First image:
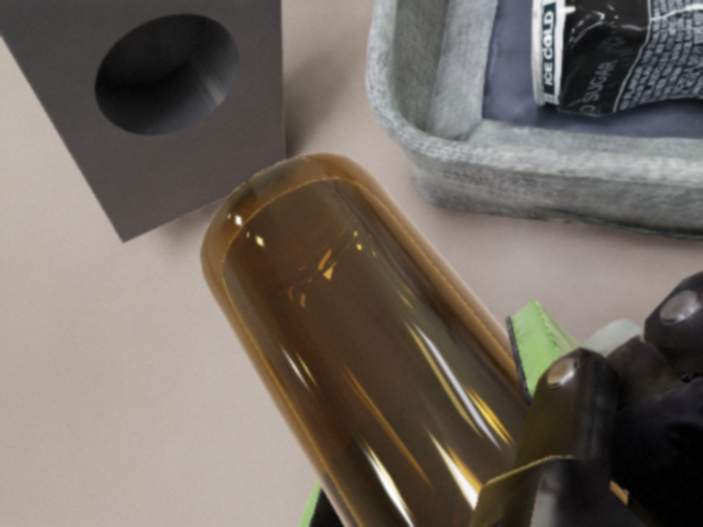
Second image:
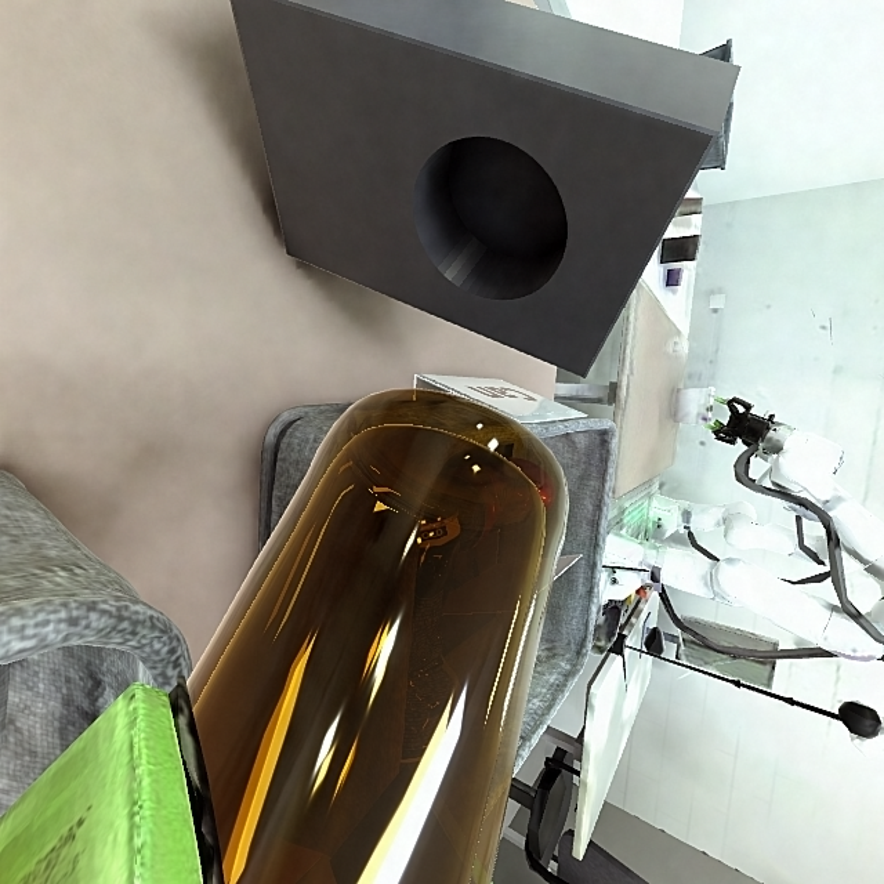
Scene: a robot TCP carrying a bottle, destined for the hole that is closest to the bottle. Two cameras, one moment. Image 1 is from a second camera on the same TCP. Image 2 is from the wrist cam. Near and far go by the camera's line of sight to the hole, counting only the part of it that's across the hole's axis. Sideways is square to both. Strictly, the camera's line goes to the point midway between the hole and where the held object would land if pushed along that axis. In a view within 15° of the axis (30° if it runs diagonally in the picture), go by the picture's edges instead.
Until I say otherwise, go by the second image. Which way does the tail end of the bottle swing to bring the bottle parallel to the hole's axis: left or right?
Left
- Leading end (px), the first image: (282, 219)
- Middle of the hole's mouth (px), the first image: (171, 80)
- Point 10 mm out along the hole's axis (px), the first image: (183, 99)
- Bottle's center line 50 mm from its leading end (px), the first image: (387, 367)
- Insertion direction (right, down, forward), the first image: [-0.53, -0.79, 0.32]
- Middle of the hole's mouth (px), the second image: (485, 228)
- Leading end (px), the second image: (455, 456)
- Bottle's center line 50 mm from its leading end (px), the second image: (363, 695)
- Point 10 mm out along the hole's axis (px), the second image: (473, 244)
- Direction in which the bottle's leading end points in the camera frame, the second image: [0.33, -0.79, 0.52]
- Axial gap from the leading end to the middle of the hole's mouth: 84.5 mm
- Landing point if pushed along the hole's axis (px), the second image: (566, 257)
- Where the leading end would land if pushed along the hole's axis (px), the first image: (152, 16)
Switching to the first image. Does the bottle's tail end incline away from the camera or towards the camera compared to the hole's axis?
Towards
